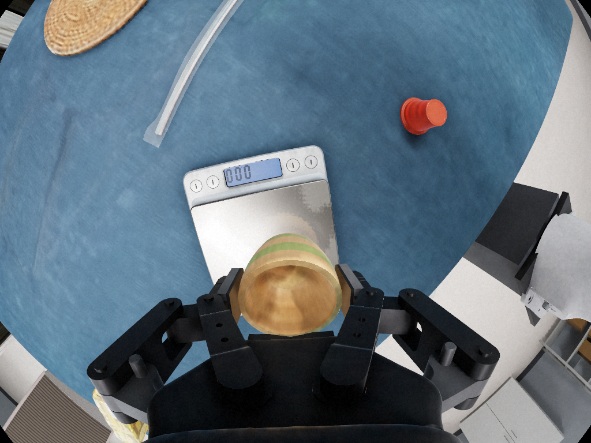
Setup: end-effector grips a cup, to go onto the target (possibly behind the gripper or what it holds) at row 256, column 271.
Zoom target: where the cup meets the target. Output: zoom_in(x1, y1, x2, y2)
zoom_in(130, 80, 470, 420)
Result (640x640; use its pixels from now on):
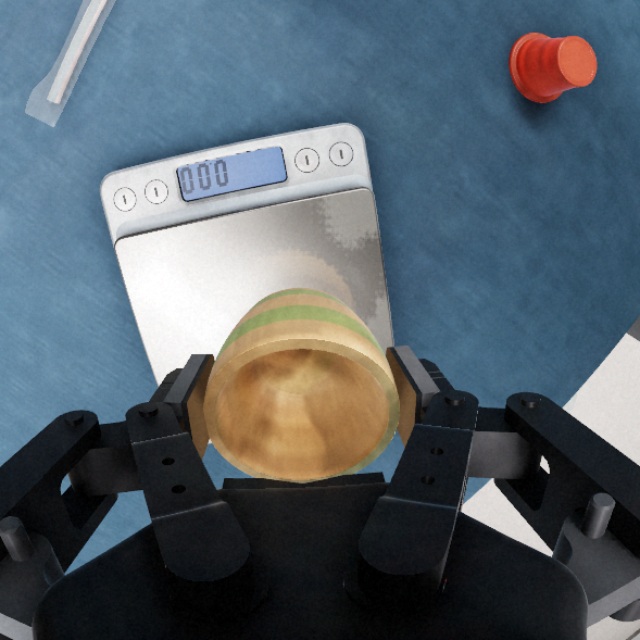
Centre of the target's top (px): (265, 332)
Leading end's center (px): (299, 343)
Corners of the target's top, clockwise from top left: (110, 238), (373, 184), (401, 407), (180, 449)
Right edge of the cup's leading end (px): (362, 339)
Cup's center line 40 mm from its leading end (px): (302, 411)
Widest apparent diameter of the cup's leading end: 125 px
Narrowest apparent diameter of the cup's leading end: 107 px
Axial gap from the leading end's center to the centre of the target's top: 6.3 mm
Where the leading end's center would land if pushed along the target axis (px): (298, 336)
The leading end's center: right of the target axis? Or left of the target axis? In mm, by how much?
Right, 12.6 mm
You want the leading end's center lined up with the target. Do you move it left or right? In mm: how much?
Left, 12.6 mm
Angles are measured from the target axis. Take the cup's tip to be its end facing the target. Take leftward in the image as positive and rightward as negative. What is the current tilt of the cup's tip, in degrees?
-4°
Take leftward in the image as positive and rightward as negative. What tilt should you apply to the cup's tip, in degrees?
4°
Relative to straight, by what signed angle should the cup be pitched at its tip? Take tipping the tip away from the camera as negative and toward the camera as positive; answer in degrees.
-5°
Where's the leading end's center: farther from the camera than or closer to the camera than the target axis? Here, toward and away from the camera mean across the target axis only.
Farther
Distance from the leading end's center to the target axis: 12.9 mm
